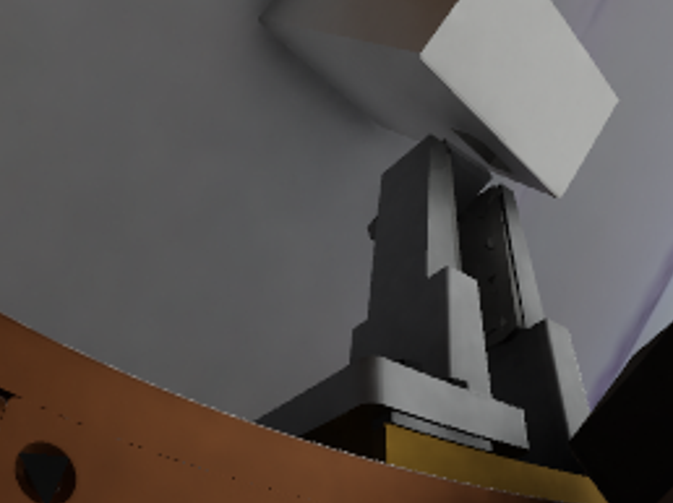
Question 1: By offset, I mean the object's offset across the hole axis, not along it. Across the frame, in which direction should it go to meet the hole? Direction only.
right

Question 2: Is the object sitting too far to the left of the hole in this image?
Yes

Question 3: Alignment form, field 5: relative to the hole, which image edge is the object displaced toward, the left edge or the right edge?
Left edge

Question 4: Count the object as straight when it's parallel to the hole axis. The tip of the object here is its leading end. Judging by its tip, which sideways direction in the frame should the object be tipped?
Left

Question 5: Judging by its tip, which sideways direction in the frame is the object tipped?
Right

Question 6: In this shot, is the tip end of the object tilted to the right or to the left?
It's tilted to the right.

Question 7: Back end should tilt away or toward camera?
toward

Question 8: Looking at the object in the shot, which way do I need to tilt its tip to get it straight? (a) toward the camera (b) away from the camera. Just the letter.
b
